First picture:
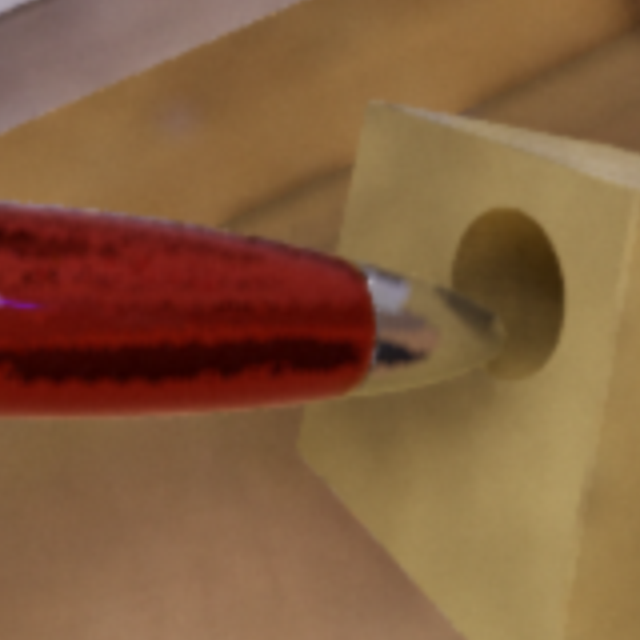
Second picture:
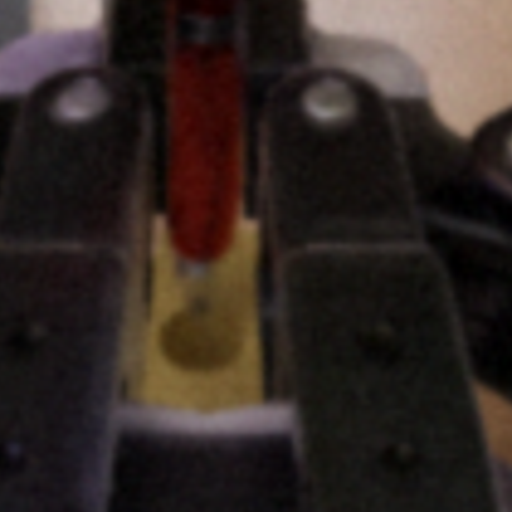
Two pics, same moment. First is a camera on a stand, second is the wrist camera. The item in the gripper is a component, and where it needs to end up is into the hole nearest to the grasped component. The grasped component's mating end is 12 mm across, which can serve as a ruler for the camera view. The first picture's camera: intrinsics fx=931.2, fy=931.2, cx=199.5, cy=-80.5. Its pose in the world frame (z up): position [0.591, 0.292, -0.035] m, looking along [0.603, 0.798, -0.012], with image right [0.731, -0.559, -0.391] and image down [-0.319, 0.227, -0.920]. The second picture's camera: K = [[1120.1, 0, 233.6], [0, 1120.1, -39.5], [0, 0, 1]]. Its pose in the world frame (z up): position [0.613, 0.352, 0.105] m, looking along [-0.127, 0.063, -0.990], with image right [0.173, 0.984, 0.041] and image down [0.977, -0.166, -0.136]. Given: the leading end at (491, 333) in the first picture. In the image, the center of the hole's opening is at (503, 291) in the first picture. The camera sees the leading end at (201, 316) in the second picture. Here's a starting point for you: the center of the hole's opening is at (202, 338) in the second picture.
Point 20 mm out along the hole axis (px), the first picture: (300, 269)
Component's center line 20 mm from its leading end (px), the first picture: (283, 321)
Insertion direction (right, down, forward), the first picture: [0.90, 0.23, 0.37]
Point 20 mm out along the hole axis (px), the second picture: (205, 237)
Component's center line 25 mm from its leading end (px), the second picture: (202, 187)
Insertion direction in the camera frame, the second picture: [-0.03, 0.89, 0.45]
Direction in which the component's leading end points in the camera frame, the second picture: [-0.02, 0.90, 0.43]
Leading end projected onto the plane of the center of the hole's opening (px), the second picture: (201, 322)
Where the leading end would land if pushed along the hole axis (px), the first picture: (502, 334)
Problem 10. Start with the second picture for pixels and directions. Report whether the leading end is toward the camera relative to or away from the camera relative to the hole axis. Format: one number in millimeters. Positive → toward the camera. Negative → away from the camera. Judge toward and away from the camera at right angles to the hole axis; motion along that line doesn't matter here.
-3.4
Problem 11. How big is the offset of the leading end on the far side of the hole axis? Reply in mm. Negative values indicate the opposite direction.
3.4
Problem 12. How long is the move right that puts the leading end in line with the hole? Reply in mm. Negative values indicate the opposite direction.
0.2
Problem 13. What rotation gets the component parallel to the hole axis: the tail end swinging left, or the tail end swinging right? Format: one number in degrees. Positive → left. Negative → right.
-0.8
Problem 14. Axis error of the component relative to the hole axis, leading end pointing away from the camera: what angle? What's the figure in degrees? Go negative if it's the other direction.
-1.2
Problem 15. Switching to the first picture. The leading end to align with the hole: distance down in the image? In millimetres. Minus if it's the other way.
-3.4
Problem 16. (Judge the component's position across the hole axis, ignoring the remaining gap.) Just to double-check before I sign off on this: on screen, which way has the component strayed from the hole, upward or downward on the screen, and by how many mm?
Downward, 3.4 mm
